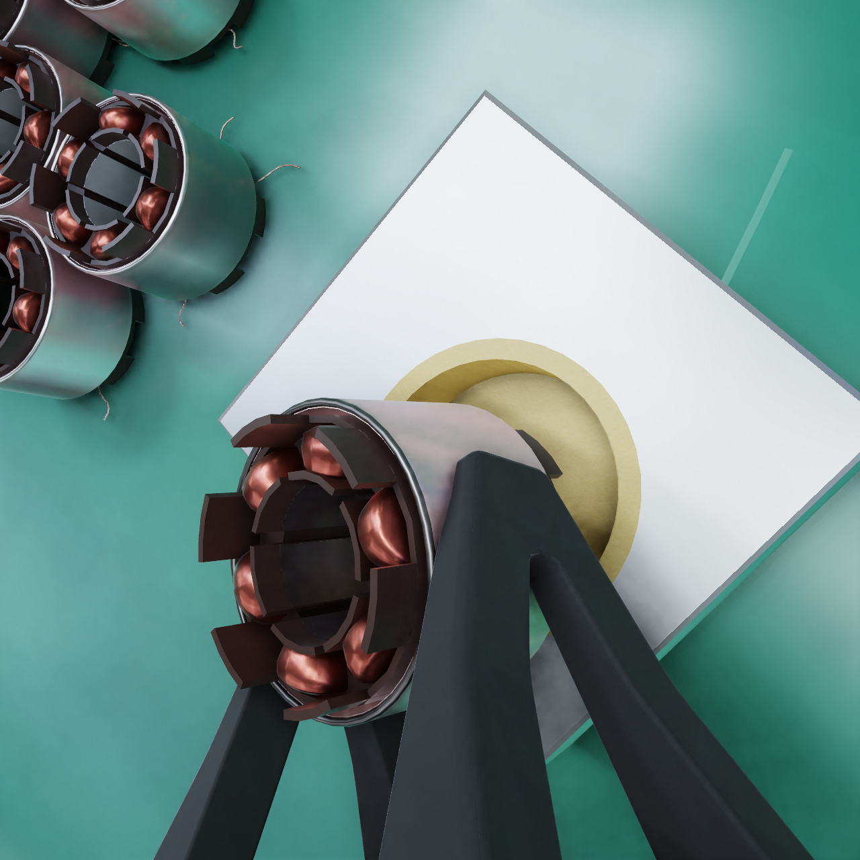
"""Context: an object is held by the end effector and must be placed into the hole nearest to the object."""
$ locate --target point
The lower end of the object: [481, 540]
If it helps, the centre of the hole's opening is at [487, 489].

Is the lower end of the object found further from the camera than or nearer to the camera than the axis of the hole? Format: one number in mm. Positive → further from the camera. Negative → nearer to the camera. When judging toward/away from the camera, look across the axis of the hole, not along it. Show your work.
Leading end at [481, 540], hole at [487, 489]
Gap along the axis ≈ 14.5 mm
Pushed straight in, it lands at [511, 539]
Its miss has a component of 25.5 px nearer to the camera
Scale that way ≈ 5.14 px/mm
Offset = 25.5 / 5.14 = 5.0 mm
Final answer: -5.0
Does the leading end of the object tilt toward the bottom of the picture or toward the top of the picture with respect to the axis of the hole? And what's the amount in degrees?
Up, 5°
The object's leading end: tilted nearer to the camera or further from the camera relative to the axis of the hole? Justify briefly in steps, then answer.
If it were straight, the object would be seen about 22° from end-on
It's seen about 42° from end-on
Its tail end leans 42 - 22 = 20° further from the camera, so its leading end points nearer to the camera
Final answer: Nearer
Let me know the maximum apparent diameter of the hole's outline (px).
263 px
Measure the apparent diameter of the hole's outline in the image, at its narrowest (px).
245 px
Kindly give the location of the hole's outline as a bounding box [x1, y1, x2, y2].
[371, 360, 617, 623]
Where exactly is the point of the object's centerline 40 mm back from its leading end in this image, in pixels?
[283, 564]
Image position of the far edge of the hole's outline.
[371, 486]
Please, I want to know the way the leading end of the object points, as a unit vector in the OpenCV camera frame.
[0.71, 0.01, 0.71]
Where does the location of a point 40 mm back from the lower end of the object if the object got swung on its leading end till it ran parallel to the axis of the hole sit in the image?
[363, 544]
